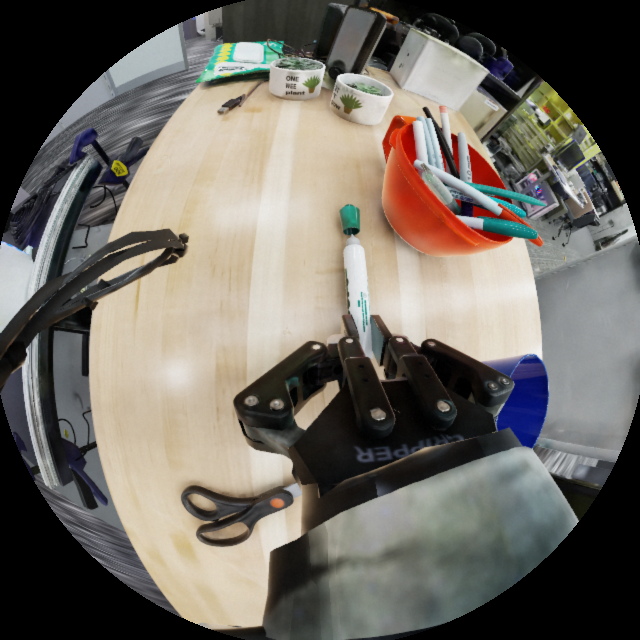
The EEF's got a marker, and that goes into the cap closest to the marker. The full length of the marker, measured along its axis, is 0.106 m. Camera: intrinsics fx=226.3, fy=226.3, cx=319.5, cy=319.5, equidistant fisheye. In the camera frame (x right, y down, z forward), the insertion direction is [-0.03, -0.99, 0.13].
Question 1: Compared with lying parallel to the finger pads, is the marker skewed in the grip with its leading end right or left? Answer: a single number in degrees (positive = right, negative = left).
-1
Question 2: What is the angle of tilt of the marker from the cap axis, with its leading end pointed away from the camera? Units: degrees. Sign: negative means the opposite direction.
5
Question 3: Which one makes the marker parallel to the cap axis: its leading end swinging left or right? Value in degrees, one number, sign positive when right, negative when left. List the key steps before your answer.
Leading end at (352, 234)
50 mm back along its center line: (357, 287)
If it were straight, that would be at (356, 289)
The difference has a component of 0.3 px right
At about 1.26 px/mm, that's 0.3 / 1.26 = 0.2 mm
Its back end leans asin(0.2 / 50) = 0° that way
Final answer: 0
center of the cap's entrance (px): (351, 231)
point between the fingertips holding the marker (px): (359, 325)
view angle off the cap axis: 60°
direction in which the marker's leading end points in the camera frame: [-0.02, -0.98, 0.22]
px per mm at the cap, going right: 1.1
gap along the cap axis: 4.2 mm
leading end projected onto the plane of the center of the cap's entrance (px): (351, 230)
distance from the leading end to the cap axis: 2.1 mm
